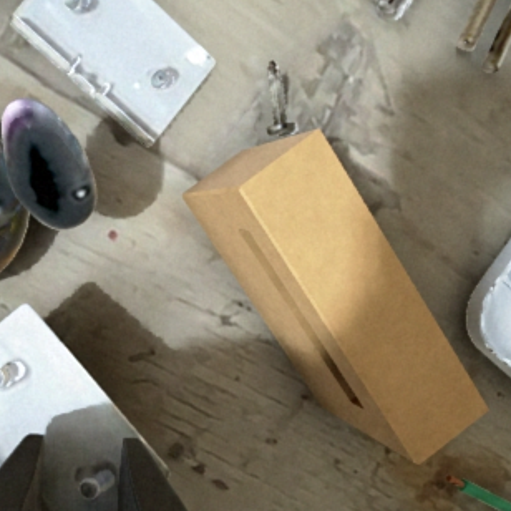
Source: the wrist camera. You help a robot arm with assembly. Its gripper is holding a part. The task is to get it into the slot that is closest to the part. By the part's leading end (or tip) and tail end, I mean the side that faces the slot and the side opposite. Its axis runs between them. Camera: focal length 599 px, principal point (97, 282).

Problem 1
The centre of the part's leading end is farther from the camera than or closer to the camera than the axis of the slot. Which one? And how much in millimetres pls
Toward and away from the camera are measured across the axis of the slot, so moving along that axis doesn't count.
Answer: 10.3 mm closer
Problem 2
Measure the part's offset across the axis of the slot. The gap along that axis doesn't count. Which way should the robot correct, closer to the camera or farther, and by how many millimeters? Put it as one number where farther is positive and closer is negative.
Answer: +10.3 mm
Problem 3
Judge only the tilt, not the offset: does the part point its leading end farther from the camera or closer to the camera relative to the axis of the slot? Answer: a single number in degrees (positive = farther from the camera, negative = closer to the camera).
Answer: 6
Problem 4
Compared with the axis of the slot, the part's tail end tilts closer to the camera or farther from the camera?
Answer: closer
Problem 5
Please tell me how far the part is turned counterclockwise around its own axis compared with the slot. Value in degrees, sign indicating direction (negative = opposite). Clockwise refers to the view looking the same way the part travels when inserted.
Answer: 19
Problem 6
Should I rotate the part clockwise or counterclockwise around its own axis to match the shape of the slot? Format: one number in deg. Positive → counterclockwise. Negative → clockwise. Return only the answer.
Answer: -19
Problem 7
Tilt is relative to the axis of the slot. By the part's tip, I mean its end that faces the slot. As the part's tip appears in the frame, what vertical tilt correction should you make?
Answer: Tip tilted down
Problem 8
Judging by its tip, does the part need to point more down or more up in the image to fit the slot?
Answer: down
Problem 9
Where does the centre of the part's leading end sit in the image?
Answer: (98, 385)
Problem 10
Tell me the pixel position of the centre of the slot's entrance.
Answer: (302, 321)
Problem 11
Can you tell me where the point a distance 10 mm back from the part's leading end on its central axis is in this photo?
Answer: (58, 420)
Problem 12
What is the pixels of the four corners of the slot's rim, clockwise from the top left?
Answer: (237, 229), (248, 229), (365, 410), (351, 402)
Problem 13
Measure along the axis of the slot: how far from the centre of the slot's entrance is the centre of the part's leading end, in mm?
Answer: 42.2 mm
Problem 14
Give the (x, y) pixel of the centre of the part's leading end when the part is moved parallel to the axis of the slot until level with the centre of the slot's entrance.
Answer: (269, 257)
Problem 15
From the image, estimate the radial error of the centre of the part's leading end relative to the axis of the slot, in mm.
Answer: 17.4
